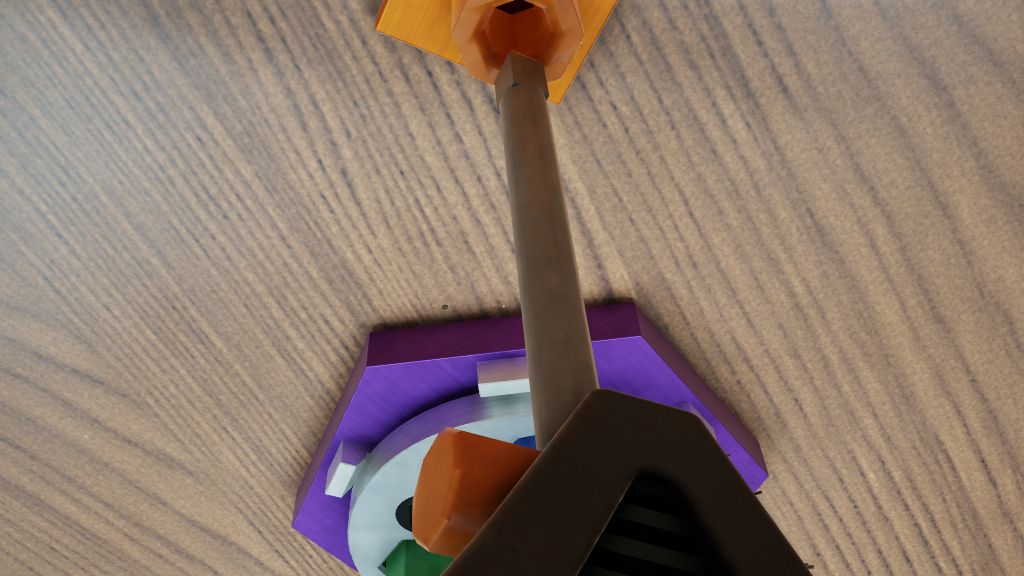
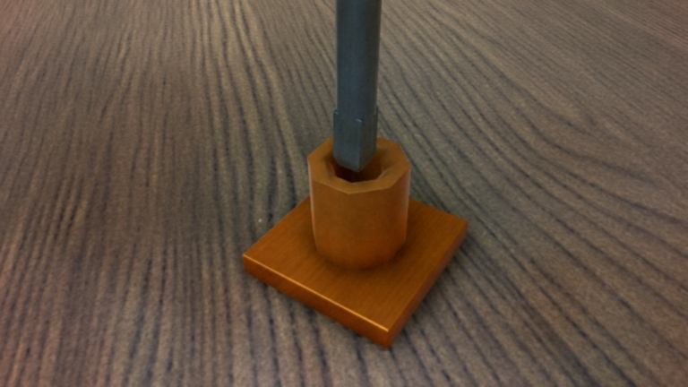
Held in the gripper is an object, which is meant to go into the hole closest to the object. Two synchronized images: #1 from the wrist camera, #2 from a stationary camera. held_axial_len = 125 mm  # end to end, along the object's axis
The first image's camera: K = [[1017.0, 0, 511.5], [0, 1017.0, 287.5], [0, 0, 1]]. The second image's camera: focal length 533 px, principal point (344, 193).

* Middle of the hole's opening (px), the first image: (518, 35)
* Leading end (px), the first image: (518, 66)
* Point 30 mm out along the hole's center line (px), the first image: (525, 106)
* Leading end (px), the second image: (354, 163)
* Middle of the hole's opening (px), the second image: (358, 160)
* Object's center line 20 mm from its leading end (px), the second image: (356, 93)
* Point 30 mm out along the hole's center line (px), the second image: (358, 55)
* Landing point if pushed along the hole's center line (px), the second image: (354, 173)
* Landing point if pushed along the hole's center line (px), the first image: (517, 59)
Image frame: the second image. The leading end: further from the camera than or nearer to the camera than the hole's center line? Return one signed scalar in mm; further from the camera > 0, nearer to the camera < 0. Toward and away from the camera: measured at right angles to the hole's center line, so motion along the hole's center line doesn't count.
-5.6
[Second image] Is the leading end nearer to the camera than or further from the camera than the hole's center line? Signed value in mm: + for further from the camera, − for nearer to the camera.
-5.6
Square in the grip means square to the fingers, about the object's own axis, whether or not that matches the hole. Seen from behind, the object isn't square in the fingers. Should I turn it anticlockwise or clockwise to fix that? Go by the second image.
anticlockwise
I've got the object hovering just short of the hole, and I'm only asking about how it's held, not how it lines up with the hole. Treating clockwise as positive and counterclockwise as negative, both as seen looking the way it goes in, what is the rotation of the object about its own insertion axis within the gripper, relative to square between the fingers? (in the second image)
9°
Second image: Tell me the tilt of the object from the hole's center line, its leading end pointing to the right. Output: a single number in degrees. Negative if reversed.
-1
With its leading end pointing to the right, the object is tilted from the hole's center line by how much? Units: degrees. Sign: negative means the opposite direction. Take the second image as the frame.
-1
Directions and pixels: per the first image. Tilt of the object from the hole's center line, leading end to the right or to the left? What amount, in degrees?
1° left
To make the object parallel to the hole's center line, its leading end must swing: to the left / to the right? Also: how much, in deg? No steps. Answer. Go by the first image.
1° right
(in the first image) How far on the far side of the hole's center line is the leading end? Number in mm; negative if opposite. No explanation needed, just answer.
5.6
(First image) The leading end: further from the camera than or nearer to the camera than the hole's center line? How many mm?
5.6 mm further
